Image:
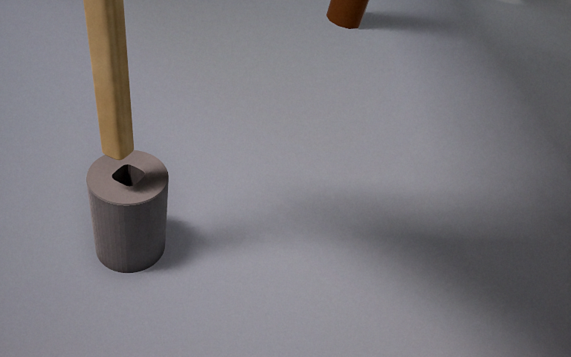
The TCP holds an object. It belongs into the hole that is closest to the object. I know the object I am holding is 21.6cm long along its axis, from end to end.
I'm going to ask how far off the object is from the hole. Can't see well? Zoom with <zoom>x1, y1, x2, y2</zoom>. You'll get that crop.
<zoom>50, 50, 230, 230</zoom>
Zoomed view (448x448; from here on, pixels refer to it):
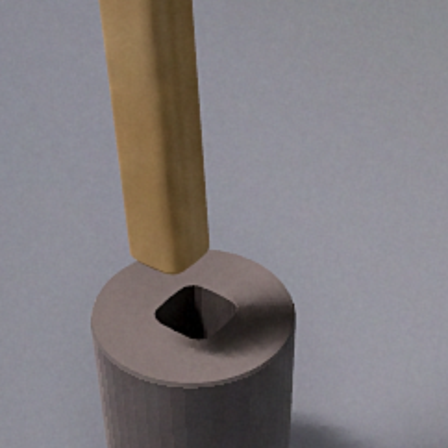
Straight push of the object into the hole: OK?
Not yet. Swing the object's back end 5 degrees toward the camera, pivoting on its leading end. Move the object 2.5 mm right and 3.4 mm away from the camera. Then slide it straight in.
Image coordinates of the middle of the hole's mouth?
(196, 311)
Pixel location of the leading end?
(170, 256)
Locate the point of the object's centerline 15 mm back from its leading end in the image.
(159, 139)
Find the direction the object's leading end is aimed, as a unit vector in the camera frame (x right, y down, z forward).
[-0.16, 0.76, 0.63]
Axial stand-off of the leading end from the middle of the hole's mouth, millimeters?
12.3 mm
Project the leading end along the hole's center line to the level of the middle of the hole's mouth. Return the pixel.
(175, 333)
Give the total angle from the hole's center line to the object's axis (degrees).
6
